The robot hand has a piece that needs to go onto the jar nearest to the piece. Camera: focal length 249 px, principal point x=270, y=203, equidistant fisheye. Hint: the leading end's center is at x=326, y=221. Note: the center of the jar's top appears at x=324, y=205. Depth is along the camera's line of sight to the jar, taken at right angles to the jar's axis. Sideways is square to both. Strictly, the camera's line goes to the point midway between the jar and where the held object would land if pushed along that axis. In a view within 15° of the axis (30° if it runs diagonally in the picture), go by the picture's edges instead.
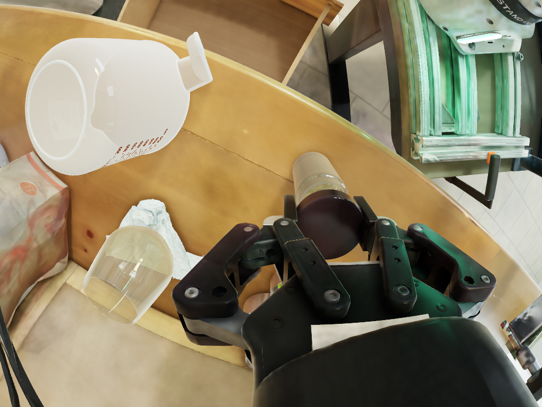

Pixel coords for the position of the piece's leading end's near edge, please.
x=316, y=191
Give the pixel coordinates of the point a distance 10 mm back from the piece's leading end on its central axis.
x=329, y=229
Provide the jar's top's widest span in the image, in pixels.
52
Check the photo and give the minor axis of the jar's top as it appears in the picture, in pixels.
46
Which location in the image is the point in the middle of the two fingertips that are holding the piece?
x=322, y=207
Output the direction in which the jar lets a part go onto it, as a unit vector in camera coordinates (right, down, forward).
[0.04, -0.42, 0.91]
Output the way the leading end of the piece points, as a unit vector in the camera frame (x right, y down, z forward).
[0.04, -0.42, 0.91]
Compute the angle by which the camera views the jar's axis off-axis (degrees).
27
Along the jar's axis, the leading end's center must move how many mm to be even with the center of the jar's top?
27.1 mm
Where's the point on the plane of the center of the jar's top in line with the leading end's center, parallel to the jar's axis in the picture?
x=320, y=203
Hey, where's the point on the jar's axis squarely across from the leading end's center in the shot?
x=331, y=223
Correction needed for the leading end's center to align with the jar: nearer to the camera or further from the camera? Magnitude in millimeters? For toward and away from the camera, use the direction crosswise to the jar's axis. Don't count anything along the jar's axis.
2.8 mm further
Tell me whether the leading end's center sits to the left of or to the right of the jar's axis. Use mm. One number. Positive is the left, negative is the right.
2.3
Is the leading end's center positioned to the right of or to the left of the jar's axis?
left
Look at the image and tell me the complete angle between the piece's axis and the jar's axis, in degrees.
0
